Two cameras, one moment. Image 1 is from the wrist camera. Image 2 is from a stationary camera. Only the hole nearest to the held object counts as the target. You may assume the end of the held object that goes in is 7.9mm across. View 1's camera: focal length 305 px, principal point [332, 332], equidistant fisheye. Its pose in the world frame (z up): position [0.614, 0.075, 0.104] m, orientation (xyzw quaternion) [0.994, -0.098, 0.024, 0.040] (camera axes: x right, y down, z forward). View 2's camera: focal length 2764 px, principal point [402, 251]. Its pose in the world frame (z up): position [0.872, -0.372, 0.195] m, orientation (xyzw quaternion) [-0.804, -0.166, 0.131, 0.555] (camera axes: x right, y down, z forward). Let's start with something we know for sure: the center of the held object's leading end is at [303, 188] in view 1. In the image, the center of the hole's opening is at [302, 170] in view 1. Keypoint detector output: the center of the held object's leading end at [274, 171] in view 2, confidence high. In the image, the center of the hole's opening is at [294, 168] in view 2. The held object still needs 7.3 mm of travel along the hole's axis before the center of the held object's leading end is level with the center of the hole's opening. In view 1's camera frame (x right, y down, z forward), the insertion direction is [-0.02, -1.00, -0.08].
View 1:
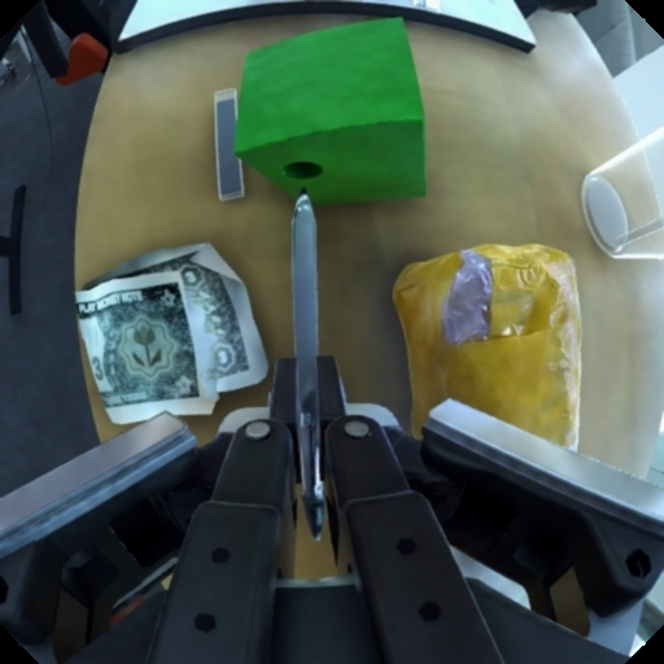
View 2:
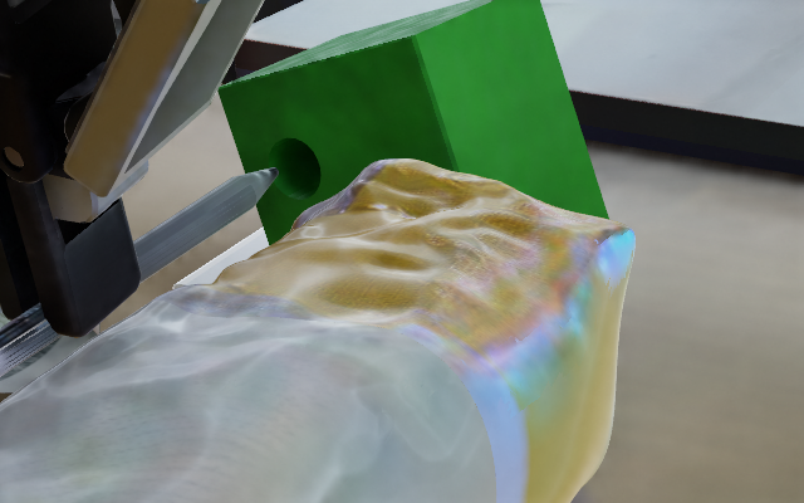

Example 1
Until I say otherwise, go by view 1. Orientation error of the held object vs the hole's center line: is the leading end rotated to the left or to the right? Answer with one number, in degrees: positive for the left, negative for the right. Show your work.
Leading end at [303, 188]
50 mm back along its center line: [307, 338]
If it were straight, that would be at [306, 341]
The difference has a component of 1.3 px to the right
At about 3.1 px/mm, that's 1.3 / 3.1 = 0.4 mm
Its tail end leans asin(0.4 / 50) = 0° that way
=> 0
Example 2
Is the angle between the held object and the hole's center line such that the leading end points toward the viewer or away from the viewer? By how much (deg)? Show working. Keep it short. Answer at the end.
If it were straight, the held object would be seen about 67° from end-on
It's seen about 74° from end-on
Its tail end leans 74 - 67 = 7° away from the viewer, so its leading end points toward the viewer
=> 7° toward
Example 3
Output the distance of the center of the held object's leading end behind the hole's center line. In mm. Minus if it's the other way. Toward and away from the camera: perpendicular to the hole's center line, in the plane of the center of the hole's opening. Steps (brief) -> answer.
View 1: leading end at [303, 188], hole at [302, 170]
View 2: leading end at [274, 171], hole at [294, 168]
Let g be the gap along the axis, d the offset away from view 1's camera, and s the offset to the right in view 1
s ≈ 0.3 mm
In view 1 it looks 5.9 mm out along the axis: 0.9 g + 0.44 d = 5.9
In view 2 it looks -1.2 mm across the axis (down is positive): 0.85 d + 0.52 s = -1.2
Solving: g = 7.3 mm, d = -1.6 mm
=> -1.6
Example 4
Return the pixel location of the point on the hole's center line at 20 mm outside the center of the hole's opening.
[302, 225]
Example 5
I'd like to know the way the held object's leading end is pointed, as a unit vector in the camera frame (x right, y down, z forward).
[-0.02, -0.98, -0.19]
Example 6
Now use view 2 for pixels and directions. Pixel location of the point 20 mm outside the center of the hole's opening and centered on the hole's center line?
[237, 195]
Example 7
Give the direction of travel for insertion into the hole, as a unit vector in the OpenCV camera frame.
[0.56, -0.30, 0.77]
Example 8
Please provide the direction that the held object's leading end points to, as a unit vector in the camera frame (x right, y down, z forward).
[0.55, -0.41, 0.73]
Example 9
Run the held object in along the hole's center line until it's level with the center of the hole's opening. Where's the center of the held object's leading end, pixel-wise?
[295, 161]
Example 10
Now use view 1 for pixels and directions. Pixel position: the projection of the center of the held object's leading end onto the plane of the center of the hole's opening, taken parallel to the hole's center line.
[303, 168]
